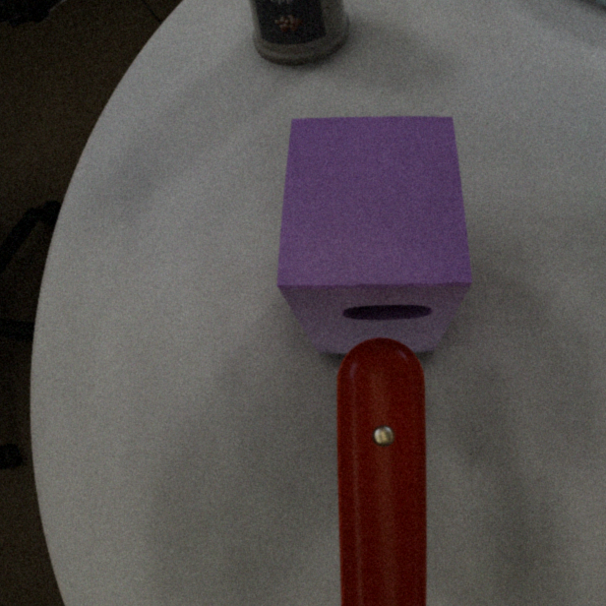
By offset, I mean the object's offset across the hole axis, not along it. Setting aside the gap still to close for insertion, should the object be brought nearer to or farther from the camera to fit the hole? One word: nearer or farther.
farther

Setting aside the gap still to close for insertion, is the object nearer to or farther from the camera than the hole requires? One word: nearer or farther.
nearer

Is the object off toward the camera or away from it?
toward

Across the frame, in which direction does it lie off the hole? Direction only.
left

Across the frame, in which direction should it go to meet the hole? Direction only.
right

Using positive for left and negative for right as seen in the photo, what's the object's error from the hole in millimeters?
+2 mm

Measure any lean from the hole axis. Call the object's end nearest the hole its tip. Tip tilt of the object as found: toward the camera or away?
As found, the tip is tilted 4° away from the camera.

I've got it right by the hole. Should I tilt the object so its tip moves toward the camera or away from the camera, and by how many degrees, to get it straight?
Tip toward the camera, 4°
